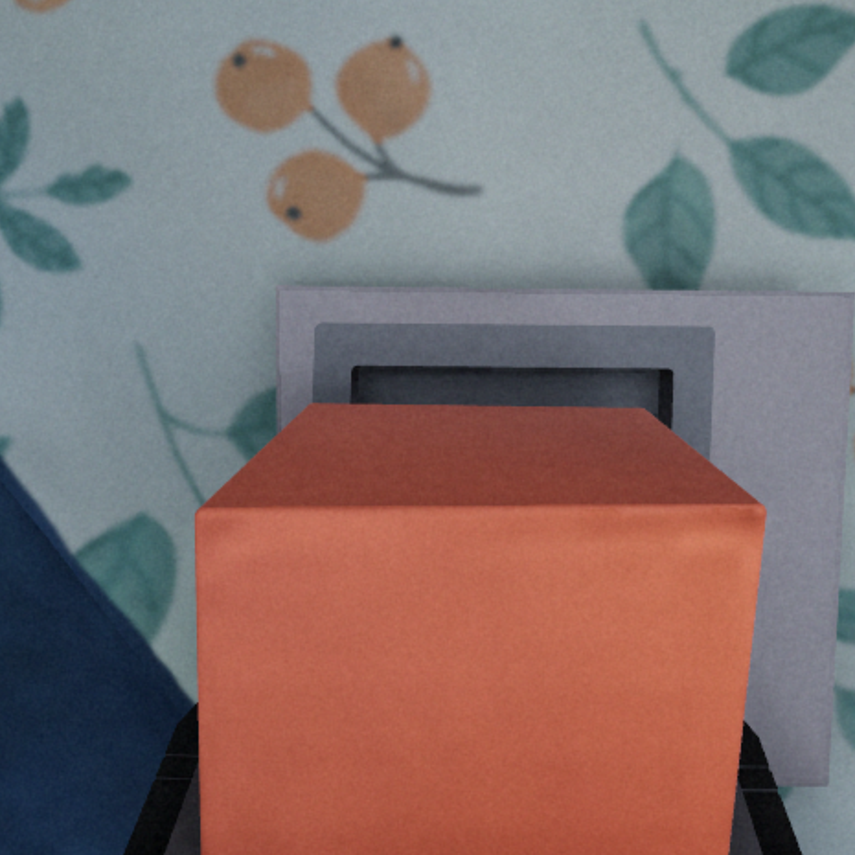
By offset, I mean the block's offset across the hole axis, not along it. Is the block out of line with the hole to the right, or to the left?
left
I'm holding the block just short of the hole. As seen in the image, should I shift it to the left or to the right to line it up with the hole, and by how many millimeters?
To the right, 7.8 mm
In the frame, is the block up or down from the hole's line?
It's down from the line in the frame.
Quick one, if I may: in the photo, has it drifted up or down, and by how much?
Down, 5.2 mm
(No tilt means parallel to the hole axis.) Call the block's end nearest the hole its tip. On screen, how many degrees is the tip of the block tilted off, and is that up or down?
7°, up
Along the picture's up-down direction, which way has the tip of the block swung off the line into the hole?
Upward
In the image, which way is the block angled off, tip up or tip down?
Tip up
